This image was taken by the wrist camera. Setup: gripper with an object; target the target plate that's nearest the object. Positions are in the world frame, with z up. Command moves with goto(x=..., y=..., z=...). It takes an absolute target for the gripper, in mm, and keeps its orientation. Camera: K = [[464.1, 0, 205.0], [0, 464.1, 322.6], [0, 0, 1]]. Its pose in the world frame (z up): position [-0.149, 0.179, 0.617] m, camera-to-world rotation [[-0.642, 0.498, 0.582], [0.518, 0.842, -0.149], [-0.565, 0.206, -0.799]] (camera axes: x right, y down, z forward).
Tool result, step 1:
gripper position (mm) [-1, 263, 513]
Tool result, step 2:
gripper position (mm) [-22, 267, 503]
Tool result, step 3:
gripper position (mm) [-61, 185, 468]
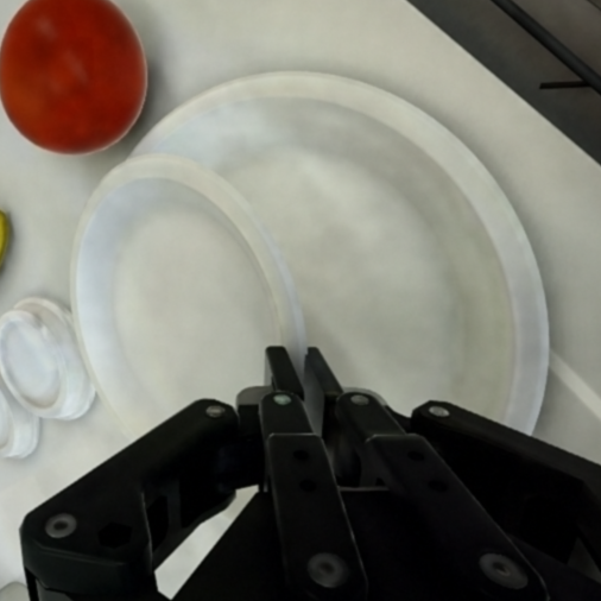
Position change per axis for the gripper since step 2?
[-39, -82, -35]

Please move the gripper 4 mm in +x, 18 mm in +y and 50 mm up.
goto(x=-57, y=203, z=518)

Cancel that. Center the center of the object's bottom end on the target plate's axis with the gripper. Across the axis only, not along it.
goto(x=-79, y=208, z=468)
